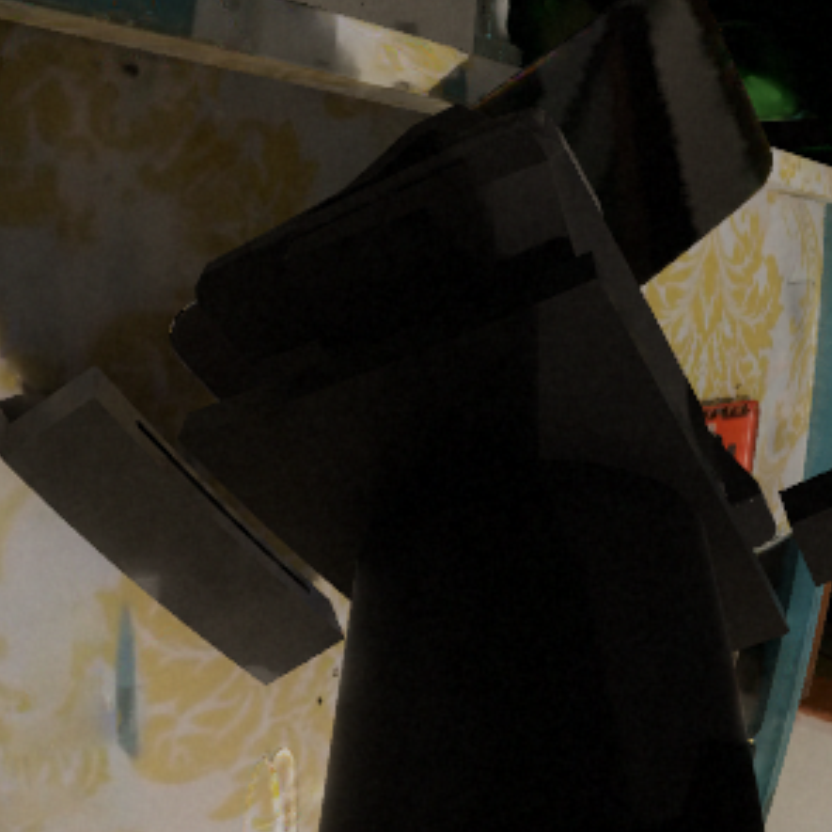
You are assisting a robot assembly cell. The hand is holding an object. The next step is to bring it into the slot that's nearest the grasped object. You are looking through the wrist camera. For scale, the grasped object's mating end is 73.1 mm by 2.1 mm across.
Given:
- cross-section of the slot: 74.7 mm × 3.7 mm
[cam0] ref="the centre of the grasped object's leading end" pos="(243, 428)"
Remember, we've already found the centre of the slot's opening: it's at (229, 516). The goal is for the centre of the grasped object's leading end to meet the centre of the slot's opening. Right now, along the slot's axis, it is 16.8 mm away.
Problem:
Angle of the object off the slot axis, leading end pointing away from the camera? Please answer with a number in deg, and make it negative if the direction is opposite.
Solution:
4

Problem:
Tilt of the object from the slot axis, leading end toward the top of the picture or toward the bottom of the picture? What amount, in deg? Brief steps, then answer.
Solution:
Leading end at (243, 428)
50 mm back along its center line: (399, 321)
If it were straight, that would be at (399, 319)
The difference has a component of 2.3 px toward the bottom of the picture
At about 3.88 px/mm, that's 2.3 / 3.88 = 0.6 mm
Its back end leans asin(0.6 / 50) = 1° that way, so its leading end points toward the top of the picture
=> 1° up

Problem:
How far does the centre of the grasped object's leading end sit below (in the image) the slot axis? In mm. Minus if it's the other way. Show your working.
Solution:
Leading end at (243, 428), slot at (229, 516)
Gap along the axis ≈ 16.8 mm
Pushed straight in, it lands at (192, 461)
Its miss has a component of 65.7 px toward the top of the picture
Scale that way ≈ 3.83 px/mm
Offset = 65.7 / 3.83 = 17.2 mm
=> -17.2

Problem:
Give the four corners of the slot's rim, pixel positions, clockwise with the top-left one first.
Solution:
(136, 417), (308, 587), (311, 595), (136, 425)

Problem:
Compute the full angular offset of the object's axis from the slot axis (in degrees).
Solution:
4

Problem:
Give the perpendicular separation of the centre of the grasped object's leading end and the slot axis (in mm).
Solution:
17.2
